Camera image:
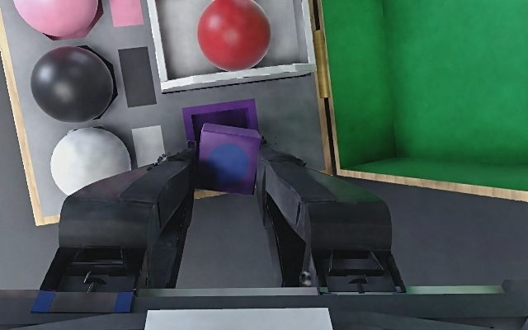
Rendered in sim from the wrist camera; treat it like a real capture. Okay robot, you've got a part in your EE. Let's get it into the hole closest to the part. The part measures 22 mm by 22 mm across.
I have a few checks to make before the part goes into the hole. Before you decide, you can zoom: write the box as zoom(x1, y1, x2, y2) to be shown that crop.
zoom(170, 100, 310, 240)
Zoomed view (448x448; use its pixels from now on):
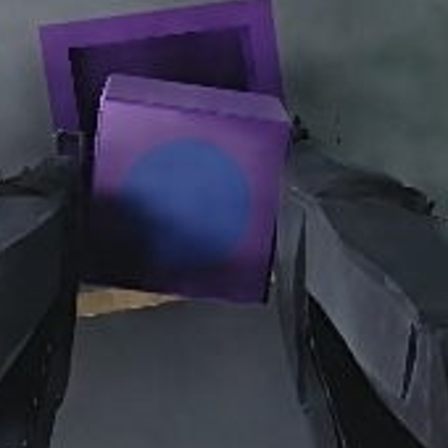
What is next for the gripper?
Swing the part's tail end 7° right and 6° up in the image, pivoting on its leading end. Roll it 15° counterclockwise, as seen from its tail end. Shift the part 5 mm up in the image. Then guide it straight in.
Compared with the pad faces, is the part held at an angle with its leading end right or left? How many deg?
0°
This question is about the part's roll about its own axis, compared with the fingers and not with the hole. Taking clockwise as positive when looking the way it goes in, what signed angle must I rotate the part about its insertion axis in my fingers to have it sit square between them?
-7°
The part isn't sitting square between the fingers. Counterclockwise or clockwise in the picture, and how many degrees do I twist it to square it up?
Counterclockwise, 7°
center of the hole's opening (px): (172, 127)
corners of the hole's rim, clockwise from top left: (67, 47), (251, 25), (273, 204), (92, 230)
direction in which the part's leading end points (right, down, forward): [-0.09, -0.21, 0.97]
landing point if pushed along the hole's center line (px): (171, 161)
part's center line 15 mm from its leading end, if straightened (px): (200, 178)
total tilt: 9°
